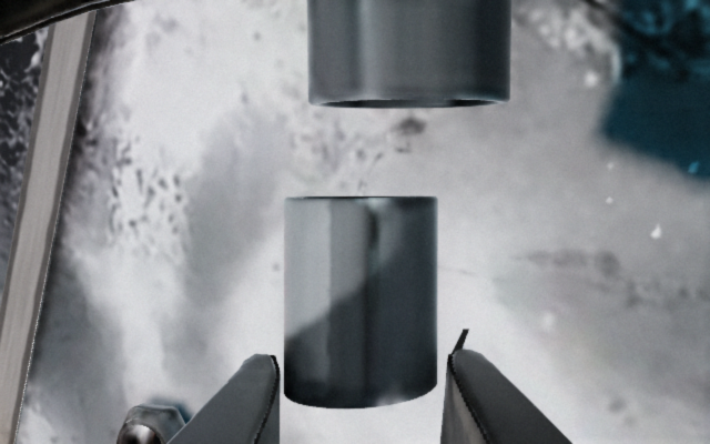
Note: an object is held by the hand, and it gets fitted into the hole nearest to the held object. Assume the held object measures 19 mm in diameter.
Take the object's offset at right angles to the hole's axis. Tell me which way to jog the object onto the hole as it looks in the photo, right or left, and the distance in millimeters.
Right, 6.2 millimeters
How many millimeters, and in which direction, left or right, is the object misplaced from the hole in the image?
6.2 mm, left
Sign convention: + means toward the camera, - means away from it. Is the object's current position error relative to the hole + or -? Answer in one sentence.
The error is +.
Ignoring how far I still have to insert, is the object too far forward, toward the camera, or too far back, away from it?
It's too far forward.
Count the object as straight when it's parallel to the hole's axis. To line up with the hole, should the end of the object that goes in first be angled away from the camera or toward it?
toward
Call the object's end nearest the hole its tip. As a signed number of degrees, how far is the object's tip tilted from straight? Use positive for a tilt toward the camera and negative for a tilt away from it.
-6°
